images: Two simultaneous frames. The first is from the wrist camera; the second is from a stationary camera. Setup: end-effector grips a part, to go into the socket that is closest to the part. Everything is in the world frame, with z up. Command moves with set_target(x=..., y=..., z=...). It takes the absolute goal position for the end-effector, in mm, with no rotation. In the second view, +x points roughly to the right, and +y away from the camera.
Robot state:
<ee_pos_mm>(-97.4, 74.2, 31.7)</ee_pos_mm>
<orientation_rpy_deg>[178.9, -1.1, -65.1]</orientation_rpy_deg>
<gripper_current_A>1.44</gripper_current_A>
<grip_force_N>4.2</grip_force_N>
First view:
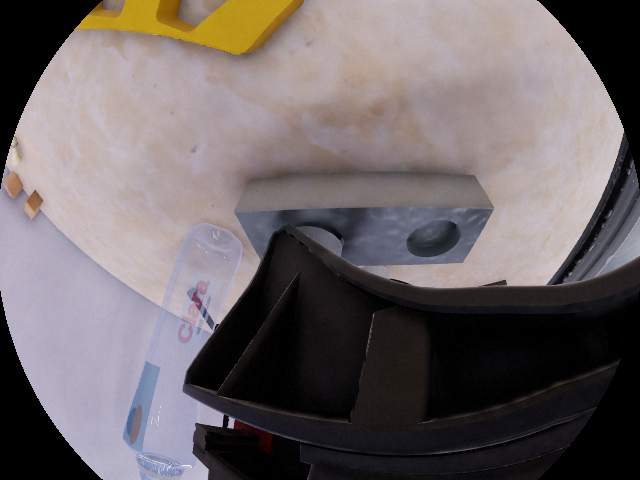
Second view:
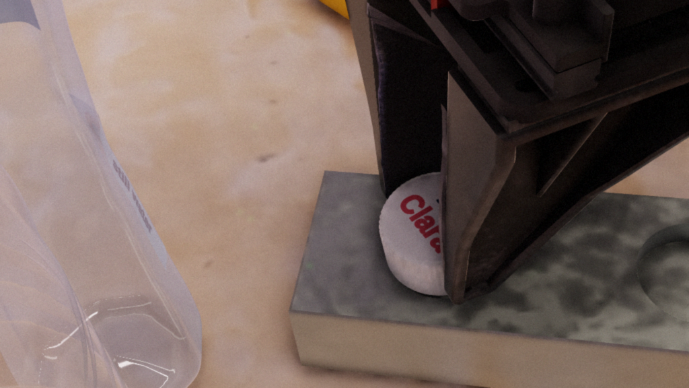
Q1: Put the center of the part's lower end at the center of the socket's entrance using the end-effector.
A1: set_target(x=-97.0, y=74.3, z=29.9)
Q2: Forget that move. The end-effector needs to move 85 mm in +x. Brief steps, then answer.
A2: Now at (-97.4, 74.2, 31.7)
Move by (85.0, 0.0, 0.0)
x: -97.4 + 85.0 = -12.4
y: 74.2 + 0.0 = 74.2
z: 31.7 + 0.0 = 31.7
Final answer: set_target(x=-12.4, y=74.2, z=31.7)
